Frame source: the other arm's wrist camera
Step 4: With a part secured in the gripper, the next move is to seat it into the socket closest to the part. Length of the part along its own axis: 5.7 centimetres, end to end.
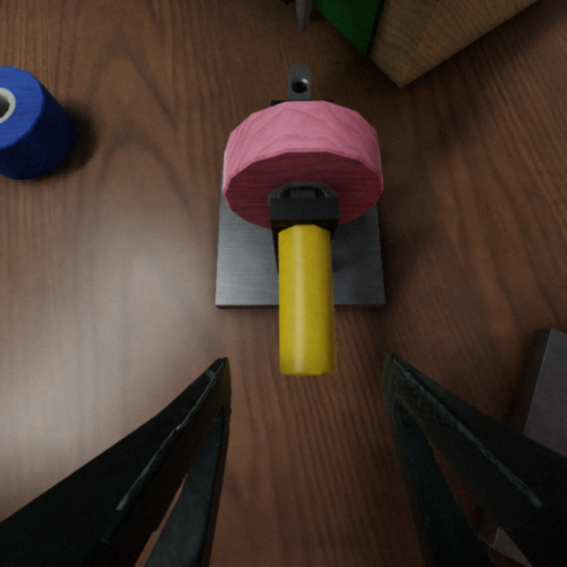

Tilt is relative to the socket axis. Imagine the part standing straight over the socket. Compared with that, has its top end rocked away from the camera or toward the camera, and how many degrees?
Away from the camera, 18.4 degrees.
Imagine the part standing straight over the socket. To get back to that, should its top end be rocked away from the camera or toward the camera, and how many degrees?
Toward the camera, 18.4 degrees.
